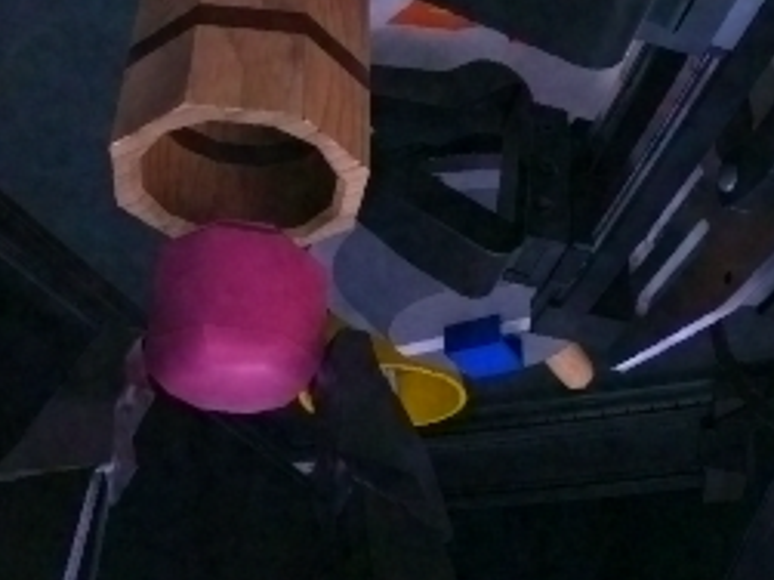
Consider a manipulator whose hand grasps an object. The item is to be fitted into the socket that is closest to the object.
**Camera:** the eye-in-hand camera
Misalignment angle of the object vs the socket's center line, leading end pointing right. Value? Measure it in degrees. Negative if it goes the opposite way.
0
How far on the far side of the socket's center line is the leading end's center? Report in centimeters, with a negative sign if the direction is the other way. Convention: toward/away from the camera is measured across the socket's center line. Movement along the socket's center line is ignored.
0.2
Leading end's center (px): (241, 249)
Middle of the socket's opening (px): (236, 188)
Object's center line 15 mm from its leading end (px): (234, 332)
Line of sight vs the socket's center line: 55 degrees
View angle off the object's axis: 60 degrees
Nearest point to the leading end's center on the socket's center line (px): (231, 241)
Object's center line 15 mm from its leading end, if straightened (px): (233, 331)
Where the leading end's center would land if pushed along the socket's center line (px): (246, 198)
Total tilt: 1 degree
